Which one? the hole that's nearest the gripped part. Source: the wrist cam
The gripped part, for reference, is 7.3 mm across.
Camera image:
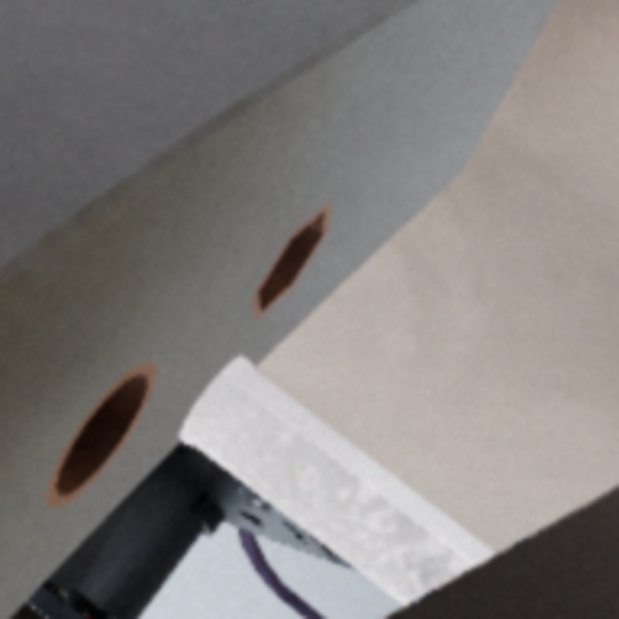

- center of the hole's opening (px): (102, 435)
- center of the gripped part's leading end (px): (212, 397)
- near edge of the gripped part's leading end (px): (205, 390)
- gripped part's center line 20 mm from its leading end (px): (437, 570)
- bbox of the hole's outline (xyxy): [56, 375, 147, 495]
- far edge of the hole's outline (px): (118, 444)
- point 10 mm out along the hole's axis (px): (208, 513)
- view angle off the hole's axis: 75°
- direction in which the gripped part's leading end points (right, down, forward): [-0.79, -0.61, -0.07]
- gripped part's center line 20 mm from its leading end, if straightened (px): (443, 563)
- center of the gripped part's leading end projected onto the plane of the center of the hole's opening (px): (144, 349)
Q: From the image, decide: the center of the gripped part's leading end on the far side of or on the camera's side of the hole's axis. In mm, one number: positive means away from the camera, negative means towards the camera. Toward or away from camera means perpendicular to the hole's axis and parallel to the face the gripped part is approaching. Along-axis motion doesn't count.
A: -4.3
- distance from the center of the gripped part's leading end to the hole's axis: 8.1 mm
